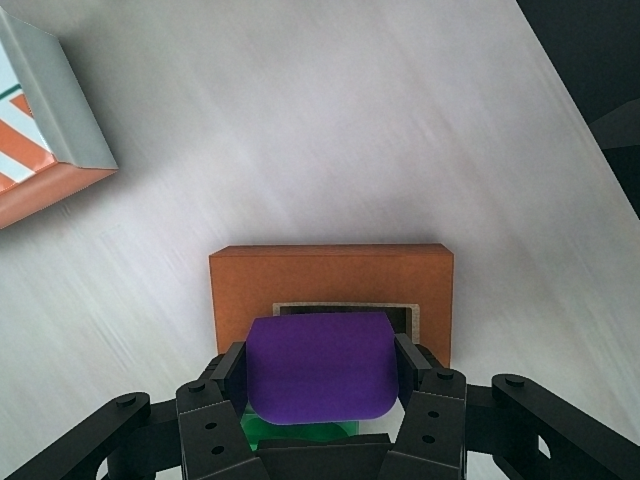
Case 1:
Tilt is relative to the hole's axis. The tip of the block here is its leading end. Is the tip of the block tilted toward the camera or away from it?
toward
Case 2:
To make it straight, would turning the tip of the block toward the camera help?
No
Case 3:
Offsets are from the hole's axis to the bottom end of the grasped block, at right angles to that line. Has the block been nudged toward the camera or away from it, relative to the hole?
Away from it
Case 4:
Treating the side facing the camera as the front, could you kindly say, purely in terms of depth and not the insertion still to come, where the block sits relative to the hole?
Behind it
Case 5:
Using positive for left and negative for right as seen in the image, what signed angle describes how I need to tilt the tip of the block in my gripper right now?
-9°
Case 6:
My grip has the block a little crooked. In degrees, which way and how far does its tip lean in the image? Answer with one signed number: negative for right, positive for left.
9°
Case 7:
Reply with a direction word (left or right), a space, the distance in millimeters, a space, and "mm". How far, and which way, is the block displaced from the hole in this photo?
left 11.0 mm
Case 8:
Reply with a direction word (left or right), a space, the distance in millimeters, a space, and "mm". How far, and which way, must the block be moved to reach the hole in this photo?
right 11.0 mm
